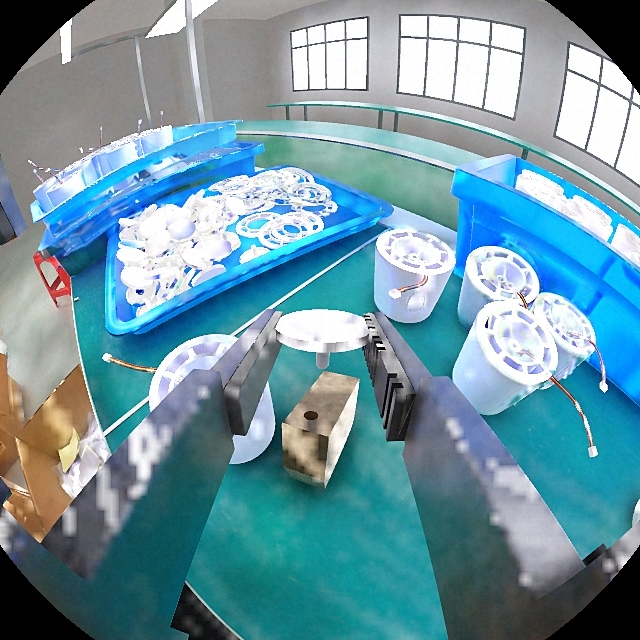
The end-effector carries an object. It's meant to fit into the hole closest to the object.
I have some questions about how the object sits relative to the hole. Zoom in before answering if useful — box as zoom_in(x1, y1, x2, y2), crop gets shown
zoom_in(250, 300, 390, 440)
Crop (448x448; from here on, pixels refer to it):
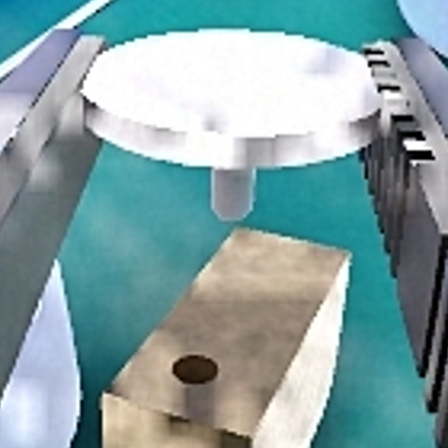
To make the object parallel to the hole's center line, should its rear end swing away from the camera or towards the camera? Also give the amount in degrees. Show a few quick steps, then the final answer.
If it were straight, the object would be seen about 62° from end-on
It's seen about 62° from end-on
Its rear end leans 62 - 62 = 0°
Answer: 0°
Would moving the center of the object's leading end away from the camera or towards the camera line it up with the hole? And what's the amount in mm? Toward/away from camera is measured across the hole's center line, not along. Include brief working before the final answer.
Leading end at [231, 214], hole at [195, 369]
Gap along the axis ≈ 22.3 mm
Pushed straight in, it lands at [220, 372]
Its miss has a component of 1.4 px towards the camera
Scale that way ≈ 5.01 px/mm
Offset = 1.4 / 5.01 = 0.3 mm
Answer: away, 0.3 mm
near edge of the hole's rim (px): [194, 384]
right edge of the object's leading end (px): [252, 215]
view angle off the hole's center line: 51°
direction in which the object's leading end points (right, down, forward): [-0.02, 0.95, 0.30]
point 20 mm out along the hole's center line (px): [202, 229]
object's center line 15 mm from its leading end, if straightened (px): [239, 86]
